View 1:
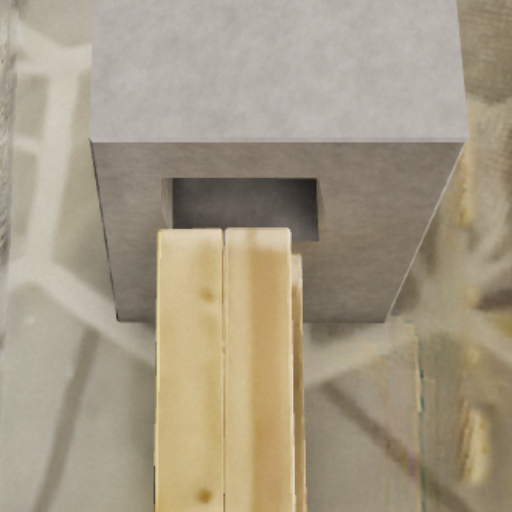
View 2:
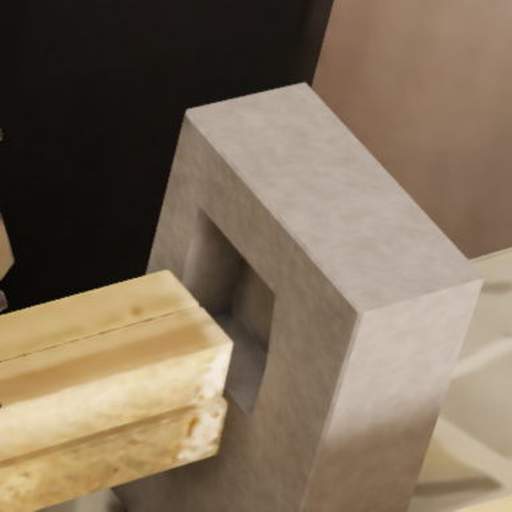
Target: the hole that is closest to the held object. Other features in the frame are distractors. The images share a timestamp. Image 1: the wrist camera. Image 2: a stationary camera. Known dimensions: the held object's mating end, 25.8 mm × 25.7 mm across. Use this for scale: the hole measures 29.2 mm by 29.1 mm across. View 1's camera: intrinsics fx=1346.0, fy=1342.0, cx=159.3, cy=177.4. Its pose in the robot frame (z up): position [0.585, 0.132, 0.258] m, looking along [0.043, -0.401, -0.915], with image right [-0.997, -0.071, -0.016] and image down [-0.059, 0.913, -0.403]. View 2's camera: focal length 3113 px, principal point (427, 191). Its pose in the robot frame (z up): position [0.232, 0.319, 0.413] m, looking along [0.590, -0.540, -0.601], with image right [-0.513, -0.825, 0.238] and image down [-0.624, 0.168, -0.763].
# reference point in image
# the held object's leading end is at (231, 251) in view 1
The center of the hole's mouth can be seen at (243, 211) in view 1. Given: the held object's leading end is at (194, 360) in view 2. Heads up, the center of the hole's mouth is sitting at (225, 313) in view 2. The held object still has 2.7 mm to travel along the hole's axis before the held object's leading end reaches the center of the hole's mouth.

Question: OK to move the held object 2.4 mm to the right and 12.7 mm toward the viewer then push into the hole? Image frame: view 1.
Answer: Not yet. Twist the held object 3 degrees clockwise, as seen from its tail end. Then make that move, and slide it straight in.
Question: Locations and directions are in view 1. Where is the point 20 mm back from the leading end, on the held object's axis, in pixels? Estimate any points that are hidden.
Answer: (232, 356)
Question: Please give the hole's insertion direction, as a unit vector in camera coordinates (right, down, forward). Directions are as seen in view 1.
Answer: [0.01, -0.92, 0.40]
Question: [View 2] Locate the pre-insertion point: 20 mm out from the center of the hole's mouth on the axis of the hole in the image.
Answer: (134, 338)
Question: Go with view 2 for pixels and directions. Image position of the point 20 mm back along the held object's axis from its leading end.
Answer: (104, 387)
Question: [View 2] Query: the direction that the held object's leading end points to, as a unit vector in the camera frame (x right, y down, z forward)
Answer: [0.80, -0.22, 0.56]
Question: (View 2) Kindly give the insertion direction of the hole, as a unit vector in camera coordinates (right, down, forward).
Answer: [0.79, -0.21, 0.58]
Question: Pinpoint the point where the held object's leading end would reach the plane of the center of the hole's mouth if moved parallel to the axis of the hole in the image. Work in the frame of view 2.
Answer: (206, 356)
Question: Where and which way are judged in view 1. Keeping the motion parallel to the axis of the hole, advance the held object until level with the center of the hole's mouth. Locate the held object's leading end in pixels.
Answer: (231, 237)
